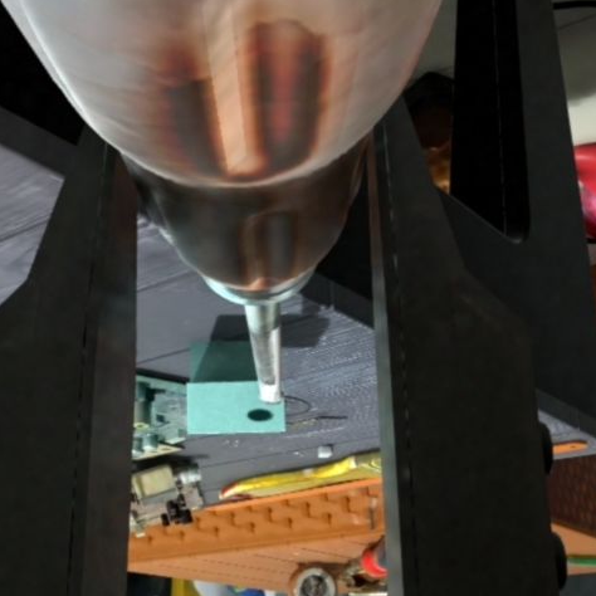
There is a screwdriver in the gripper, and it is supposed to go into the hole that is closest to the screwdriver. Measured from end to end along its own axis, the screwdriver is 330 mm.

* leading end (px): [272, 403]
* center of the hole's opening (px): [260, 415]
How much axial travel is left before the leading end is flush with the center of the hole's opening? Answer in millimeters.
Can't tell exactly when looking along the axis: probably 0 to 24 mm. A look from the side would settle it.
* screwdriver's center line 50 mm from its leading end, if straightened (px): [279, 402]
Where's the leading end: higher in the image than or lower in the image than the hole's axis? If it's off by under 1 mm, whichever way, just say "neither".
higher
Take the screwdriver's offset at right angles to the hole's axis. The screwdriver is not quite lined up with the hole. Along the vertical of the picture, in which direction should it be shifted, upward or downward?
Downward
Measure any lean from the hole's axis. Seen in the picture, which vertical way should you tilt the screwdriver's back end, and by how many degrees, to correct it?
Down, 5.9°
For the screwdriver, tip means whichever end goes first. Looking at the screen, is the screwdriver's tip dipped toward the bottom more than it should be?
Yes
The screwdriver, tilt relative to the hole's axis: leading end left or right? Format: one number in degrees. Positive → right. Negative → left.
3.4
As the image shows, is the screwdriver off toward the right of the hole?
Yes
